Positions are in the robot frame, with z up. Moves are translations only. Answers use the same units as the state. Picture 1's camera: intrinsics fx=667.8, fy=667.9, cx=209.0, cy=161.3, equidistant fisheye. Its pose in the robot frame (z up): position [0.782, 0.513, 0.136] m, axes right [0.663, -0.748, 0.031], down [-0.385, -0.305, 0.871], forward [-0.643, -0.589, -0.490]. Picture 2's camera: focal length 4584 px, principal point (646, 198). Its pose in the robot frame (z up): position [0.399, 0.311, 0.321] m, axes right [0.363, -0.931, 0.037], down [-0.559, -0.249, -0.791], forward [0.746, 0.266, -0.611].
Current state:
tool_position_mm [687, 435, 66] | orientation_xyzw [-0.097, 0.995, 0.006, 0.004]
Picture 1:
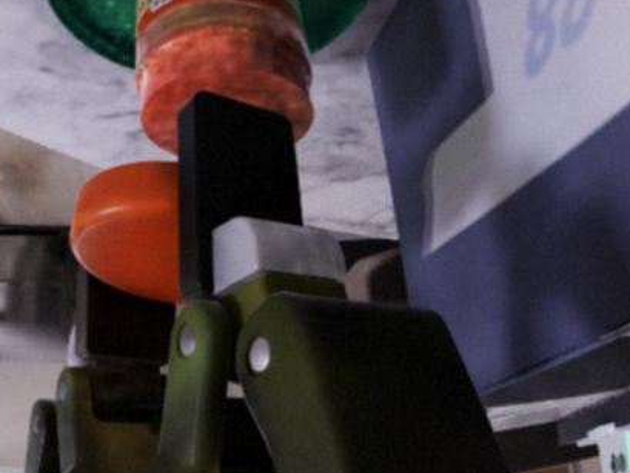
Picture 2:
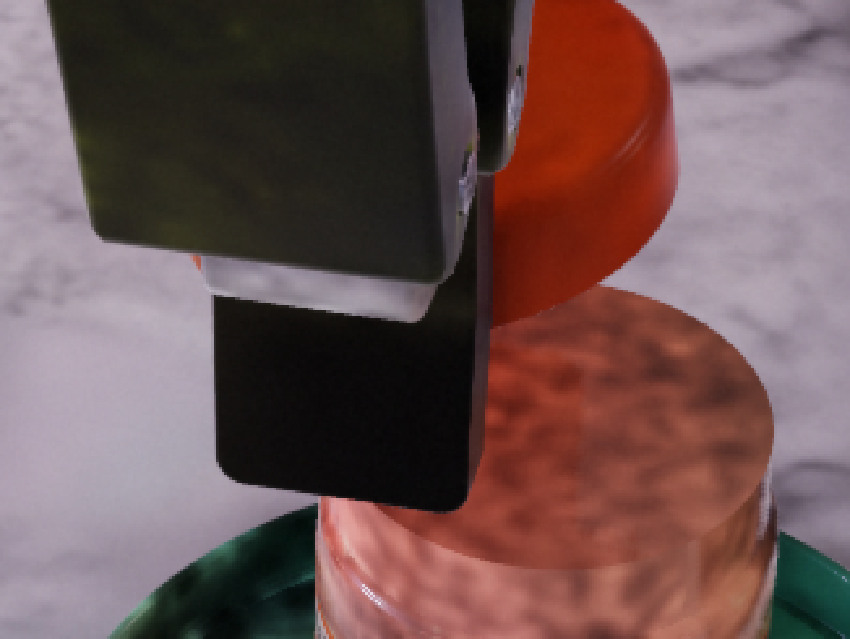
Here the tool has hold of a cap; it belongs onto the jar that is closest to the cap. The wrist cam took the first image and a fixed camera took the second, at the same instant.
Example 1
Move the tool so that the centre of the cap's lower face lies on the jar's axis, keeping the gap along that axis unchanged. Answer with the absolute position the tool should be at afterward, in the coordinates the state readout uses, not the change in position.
[692, 425, 66]
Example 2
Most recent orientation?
[-0.097, 0.995, 0.006, 0.004]
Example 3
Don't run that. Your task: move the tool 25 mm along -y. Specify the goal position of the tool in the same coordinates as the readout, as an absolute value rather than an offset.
[687, 410, 66]
